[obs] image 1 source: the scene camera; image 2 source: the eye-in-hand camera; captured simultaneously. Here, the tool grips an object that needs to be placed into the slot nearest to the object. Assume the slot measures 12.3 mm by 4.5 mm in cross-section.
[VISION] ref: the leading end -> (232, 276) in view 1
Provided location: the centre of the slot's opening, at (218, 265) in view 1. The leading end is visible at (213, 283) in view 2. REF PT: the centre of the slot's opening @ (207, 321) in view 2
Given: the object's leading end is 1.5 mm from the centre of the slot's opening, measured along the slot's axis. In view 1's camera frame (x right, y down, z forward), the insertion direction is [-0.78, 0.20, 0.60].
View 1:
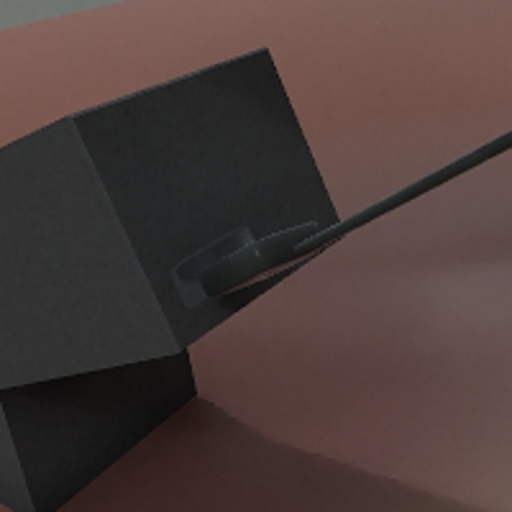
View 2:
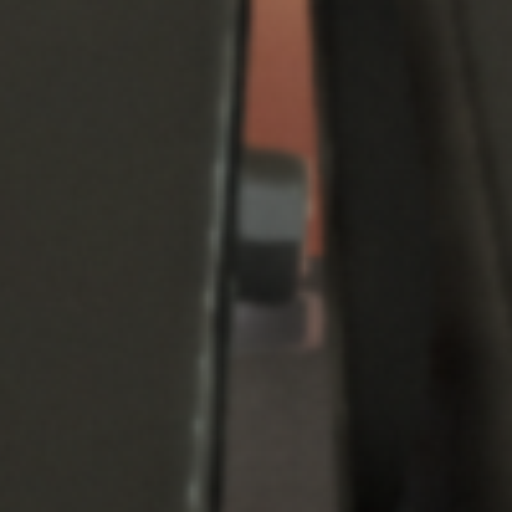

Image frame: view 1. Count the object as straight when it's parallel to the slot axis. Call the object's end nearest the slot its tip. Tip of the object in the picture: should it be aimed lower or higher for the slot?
higher

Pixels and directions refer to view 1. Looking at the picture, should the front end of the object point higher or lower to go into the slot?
higher

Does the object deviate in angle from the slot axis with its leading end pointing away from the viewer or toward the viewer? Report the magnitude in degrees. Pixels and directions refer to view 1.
5° away

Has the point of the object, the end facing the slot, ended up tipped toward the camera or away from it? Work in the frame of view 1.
Away from it

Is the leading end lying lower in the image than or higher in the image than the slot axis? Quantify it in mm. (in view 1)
1.6 mm lower

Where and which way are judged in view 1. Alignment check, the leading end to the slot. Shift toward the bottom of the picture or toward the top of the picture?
Up

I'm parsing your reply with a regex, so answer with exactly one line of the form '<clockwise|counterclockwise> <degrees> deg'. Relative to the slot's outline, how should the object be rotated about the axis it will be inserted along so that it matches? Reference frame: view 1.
counterclockwise 9 deg
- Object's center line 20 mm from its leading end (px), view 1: (352, 211)
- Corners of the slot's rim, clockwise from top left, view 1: (174, 267), (243, 227), (258, 262), (191, 306)
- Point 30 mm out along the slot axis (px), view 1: (440, 204)
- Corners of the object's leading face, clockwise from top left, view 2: (133, 249), (305, 275), (295, 319), (120, 292)
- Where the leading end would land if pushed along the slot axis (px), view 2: (213, 303)
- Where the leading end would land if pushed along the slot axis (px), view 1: (222, 278)
